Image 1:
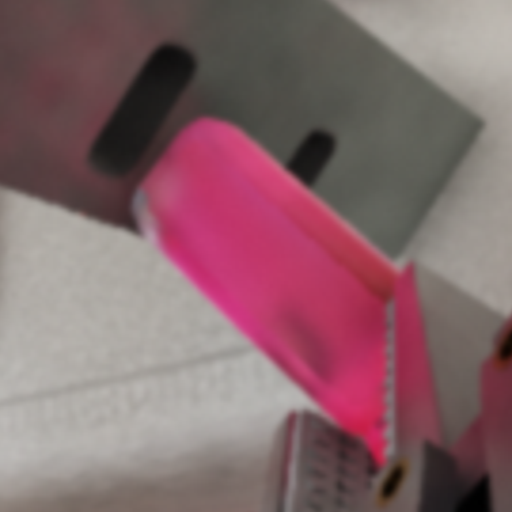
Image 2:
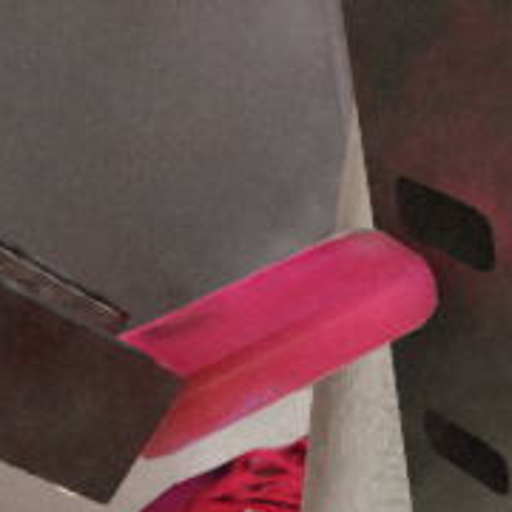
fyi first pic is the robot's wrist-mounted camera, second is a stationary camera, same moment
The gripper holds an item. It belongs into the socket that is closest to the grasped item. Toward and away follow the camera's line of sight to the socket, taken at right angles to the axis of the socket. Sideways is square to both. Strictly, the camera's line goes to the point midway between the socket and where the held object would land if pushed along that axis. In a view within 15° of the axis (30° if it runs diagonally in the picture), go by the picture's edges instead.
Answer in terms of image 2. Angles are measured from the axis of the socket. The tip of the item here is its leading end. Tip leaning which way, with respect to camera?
Toward the camera.
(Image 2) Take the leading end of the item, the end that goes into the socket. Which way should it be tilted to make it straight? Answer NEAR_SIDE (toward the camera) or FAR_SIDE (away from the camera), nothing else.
FAR_SIDE
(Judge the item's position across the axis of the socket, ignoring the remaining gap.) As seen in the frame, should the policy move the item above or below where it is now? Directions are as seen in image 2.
Above
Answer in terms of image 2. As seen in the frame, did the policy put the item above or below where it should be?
Below
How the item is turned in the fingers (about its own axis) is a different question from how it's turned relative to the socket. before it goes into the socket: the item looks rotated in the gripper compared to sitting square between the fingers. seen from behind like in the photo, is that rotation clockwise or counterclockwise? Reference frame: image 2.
clockwise
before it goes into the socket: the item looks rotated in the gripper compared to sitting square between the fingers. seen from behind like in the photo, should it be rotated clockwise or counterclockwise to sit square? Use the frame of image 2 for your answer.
counterclockwise
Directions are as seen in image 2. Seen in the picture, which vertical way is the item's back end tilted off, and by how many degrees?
Up, 4°
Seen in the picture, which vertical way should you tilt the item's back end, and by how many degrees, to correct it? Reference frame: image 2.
Down, 4°
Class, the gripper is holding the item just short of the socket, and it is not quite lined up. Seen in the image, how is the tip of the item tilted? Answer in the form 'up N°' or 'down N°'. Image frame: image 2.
down 4°
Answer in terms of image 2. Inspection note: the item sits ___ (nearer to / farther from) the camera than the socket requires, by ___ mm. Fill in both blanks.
Farther from, 9 mm
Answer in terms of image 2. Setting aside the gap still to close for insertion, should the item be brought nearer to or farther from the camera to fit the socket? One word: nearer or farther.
nearer
